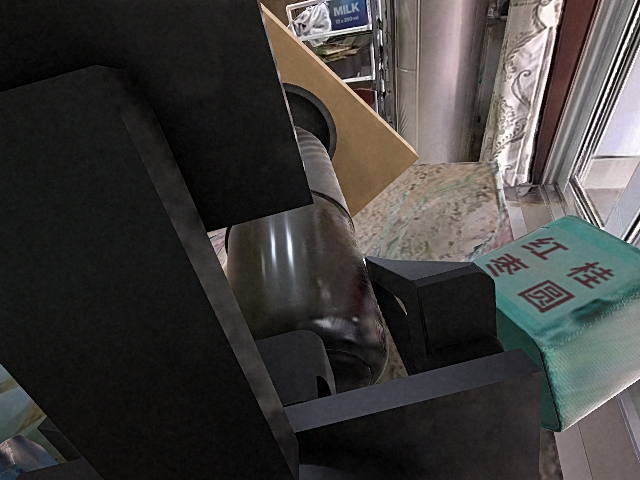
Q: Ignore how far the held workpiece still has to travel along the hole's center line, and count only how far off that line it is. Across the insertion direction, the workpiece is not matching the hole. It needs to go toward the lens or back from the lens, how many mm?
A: Toward the lens, 12.7 mm.
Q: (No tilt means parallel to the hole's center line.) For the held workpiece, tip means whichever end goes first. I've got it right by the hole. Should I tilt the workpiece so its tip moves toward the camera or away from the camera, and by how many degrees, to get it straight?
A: Tip toward the camera, 4°
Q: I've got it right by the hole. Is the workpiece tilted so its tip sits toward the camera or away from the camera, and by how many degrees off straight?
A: Tip away from the camera, 4°
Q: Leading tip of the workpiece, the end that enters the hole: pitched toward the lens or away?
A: Away
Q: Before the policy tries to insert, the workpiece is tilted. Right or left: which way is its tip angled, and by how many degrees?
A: Left, 3 degrees
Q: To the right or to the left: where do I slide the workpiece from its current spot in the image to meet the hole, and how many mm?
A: To the left, 1.3 mm
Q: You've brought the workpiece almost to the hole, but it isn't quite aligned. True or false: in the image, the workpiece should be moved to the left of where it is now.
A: True
